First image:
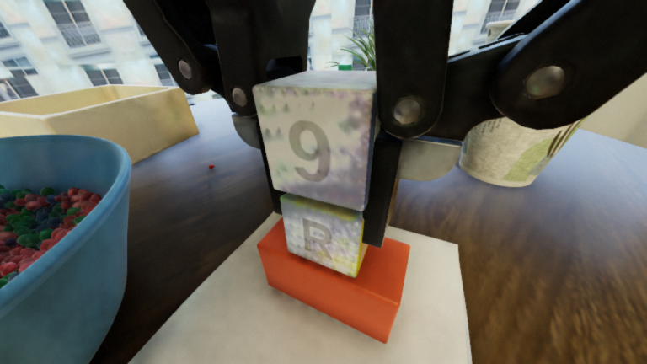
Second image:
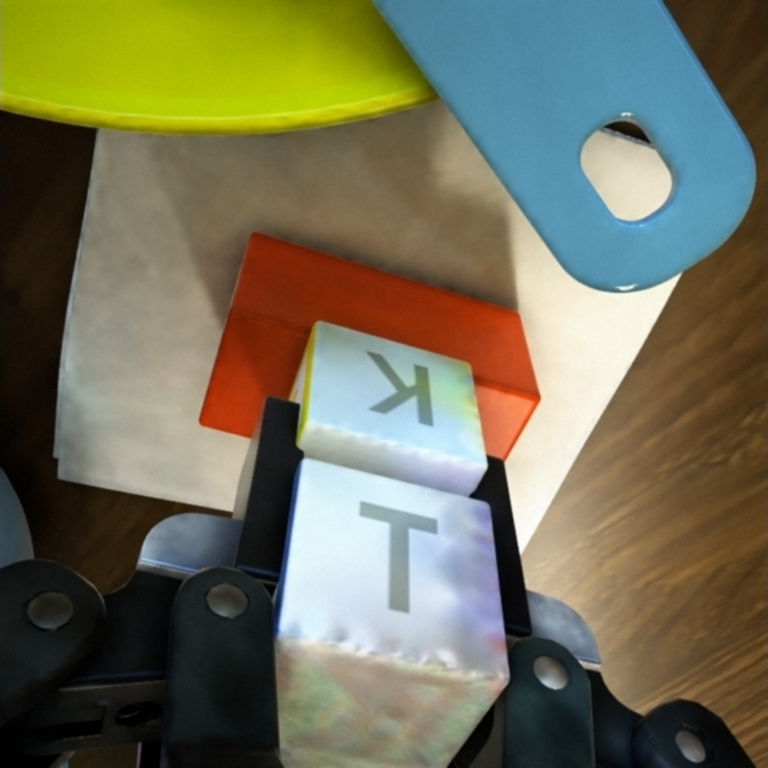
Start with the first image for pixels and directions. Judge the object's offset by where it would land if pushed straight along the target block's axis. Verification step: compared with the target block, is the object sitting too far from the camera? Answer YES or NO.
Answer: NO
